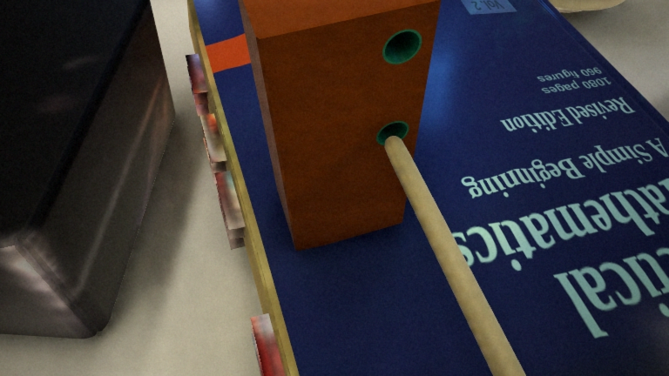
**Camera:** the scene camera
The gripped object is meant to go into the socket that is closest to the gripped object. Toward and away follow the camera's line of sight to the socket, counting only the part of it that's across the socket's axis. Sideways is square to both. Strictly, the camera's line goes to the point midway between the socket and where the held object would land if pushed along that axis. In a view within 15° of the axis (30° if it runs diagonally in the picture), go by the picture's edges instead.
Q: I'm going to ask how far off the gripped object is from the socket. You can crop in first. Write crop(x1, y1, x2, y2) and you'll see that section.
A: crop(300, 50, 470, 220)
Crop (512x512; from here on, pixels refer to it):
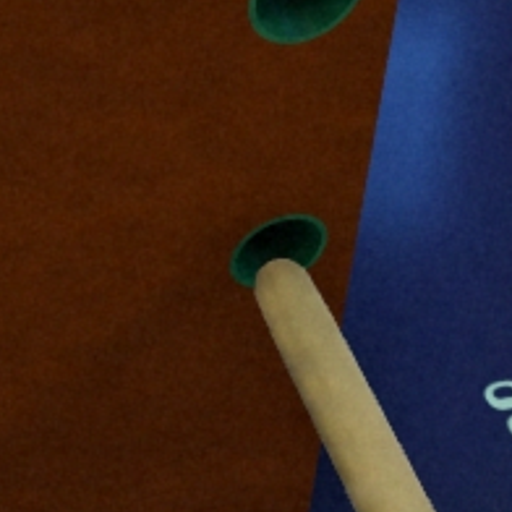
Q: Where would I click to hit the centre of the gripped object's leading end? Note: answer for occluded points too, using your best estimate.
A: (275,273)
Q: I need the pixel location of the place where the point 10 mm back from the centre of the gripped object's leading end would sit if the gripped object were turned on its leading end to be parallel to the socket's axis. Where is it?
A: (325,372)
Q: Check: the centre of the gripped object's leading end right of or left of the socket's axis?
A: left
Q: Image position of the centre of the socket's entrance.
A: (278,251)
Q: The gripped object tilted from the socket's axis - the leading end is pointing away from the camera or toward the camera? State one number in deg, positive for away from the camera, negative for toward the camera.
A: 1
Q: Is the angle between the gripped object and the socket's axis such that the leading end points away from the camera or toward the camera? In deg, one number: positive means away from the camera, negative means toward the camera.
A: 1
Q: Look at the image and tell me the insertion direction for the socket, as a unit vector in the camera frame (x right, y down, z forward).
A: [-0.30, -0.78, 0.55]
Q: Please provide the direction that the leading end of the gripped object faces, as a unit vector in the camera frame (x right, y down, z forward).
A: [-0.29, -0.77, 0.57]
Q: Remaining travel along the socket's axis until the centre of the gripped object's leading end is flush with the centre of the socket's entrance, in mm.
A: 4.2 mm
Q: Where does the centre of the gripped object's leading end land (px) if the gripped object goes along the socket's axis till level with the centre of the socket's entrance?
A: (255,234)
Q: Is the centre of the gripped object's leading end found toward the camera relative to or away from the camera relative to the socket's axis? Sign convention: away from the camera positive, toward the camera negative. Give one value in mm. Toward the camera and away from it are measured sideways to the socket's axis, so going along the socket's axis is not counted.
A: -3.5
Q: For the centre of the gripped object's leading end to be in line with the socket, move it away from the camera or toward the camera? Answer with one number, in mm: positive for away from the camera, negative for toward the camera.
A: 3.5
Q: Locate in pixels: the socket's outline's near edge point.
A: (266,226)
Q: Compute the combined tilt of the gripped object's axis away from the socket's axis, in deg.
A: 1
